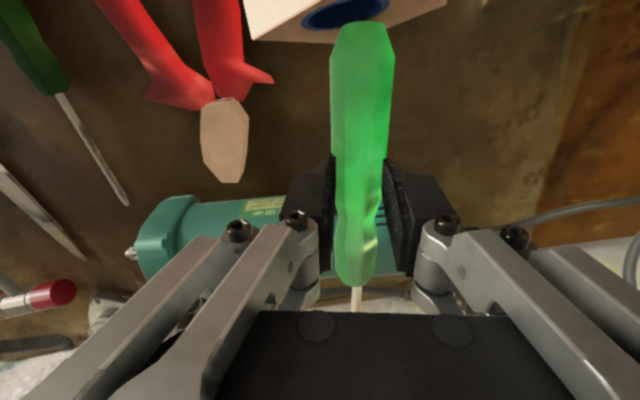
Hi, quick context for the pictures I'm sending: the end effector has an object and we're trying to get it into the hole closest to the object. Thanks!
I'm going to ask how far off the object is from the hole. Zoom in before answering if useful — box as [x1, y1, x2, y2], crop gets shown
[210, 0, 500, 290]
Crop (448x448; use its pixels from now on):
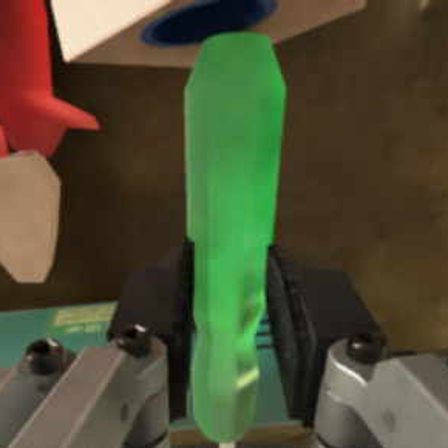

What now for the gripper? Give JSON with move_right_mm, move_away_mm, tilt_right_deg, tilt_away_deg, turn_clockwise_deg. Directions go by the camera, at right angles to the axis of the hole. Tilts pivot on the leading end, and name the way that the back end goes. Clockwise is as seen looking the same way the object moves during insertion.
{"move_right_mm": -6.0, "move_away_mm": -8.5, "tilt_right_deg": 10, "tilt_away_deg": 0, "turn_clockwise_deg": 0}
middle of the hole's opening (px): x=207, y=23
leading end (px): x=236, y=41
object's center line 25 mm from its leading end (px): x=232, y=149
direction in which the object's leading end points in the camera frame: [0.00, -0.95, -0.30]
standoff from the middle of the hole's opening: 2.9 mm
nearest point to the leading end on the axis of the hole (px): x=209, y=38
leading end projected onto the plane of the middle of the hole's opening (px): x=234, y=27
